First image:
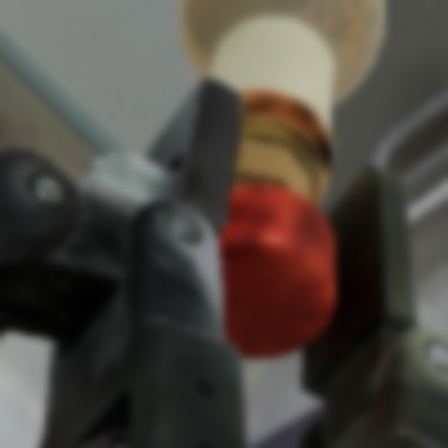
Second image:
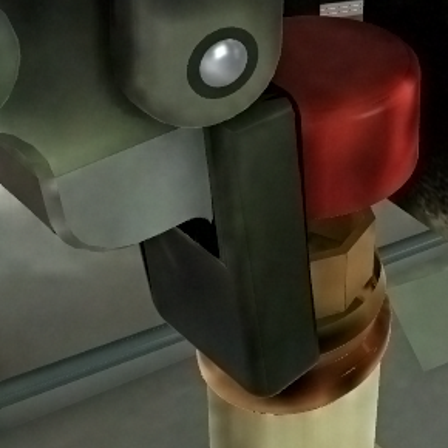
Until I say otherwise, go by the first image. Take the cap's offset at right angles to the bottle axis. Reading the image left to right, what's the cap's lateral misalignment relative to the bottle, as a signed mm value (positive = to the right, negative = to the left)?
+1.9 mm
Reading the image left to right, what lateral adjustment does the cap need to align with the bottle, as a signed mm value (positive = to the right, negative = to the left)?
-1.9 mm
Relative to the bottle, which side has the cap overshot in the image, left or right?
Right
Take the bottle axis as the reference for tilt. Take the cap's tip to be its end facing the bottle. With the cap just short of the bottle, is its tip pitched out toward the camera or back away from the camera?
Out toward the camera
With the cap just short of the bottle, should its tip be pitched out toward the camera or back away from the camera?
Back away from the camera
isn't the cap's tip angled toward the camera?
yes
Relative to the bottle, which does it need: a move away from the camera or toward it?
away
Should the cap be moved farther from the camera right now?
Yes
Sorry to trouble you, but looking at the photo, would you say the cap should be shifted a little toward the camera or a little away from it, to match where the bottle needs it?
away
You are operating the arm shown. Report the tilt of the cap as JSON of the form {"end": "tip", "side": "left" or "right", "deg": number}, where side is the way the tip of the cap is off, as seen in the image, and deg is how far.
{"end": "tip", "side": "left", "deg": 1.6}
